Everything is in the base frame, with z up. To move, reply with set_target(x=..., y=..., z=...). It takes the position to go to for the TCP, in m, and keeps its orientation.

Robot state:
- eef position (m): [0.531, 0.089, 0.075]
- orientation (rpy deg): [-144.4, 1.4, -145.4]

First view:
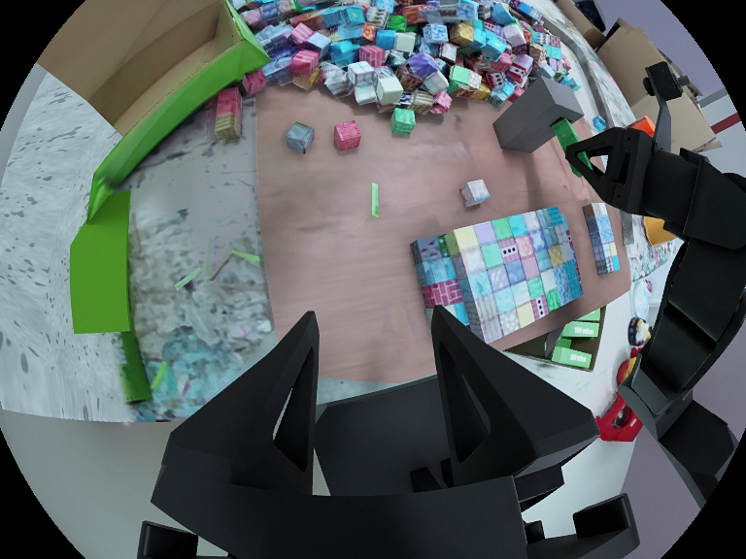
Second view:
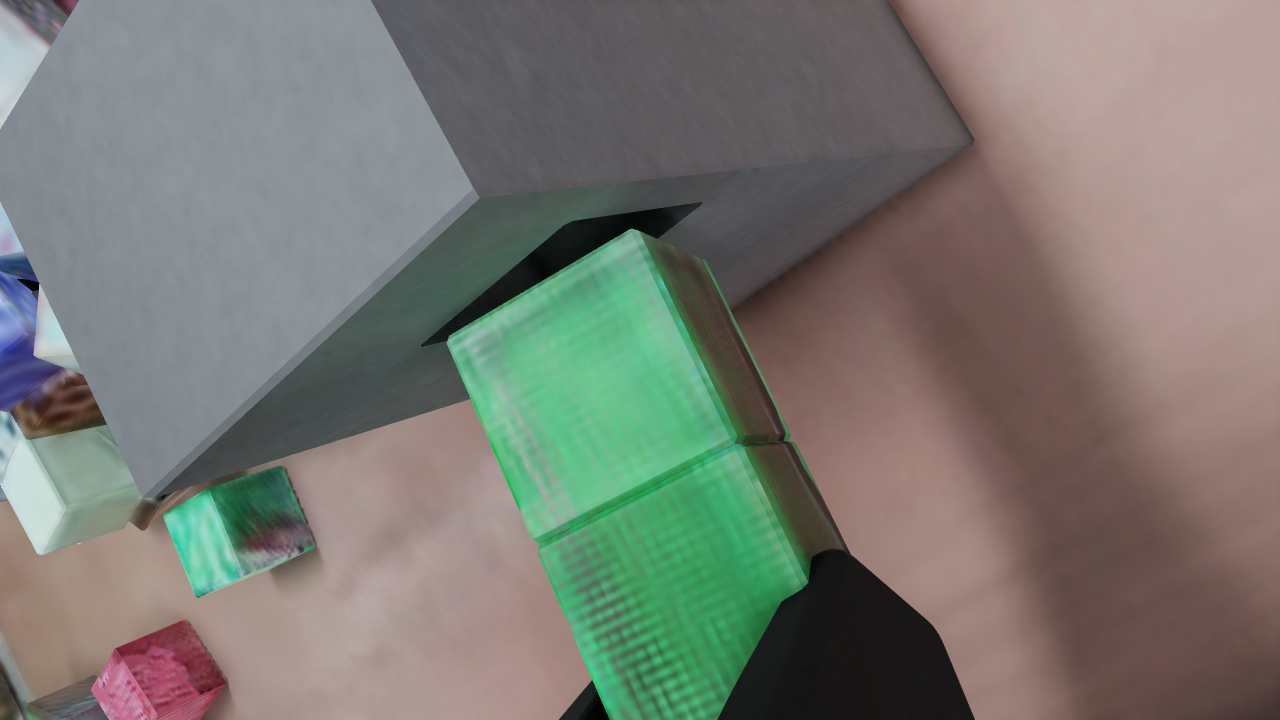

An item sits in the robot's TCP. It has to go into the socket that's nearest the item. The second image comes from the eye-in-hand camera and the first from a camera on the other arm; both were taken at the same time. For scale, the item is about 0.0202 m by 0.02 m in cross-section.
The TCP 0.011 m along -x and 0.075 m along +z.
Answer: set_target(x=0.520, y=0.089, z=0.150)
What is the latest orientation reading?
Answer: [-144.4, 1.4, -145.4]
